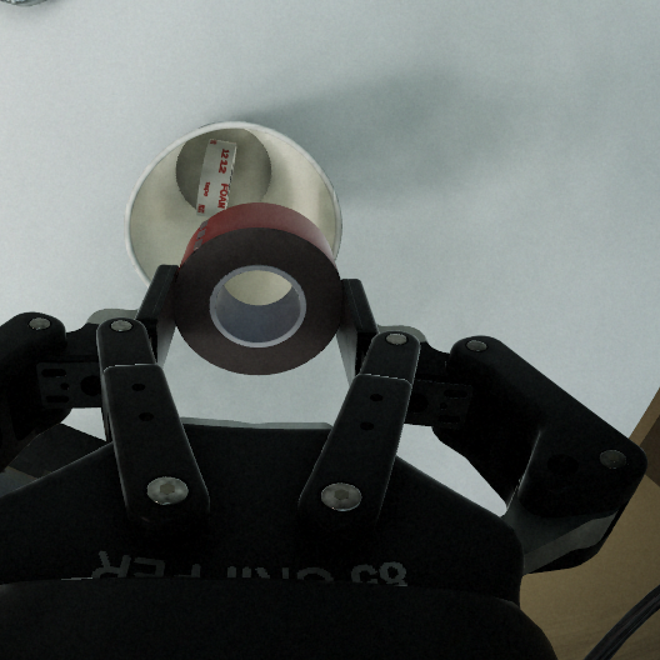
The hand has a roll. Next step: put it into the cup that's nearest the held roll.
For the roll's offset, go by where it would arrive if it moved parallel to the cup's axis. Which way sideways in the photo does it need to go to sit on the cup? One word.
left

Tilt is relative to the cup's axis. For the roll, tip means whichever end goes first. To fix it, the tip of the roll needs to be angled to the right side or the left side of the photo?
It needs to be angled to the left side.

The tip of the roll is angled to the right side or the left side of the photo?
It is angled to the right side.

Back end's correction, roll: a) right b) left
a

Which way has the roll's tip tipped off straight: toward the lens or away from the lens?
Toward the lens, by 2°.

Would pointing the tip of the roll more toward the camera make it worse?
Yes

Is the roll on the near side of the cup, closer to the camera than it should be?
No

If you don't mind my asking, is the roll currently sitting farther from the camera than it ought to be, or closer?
farther
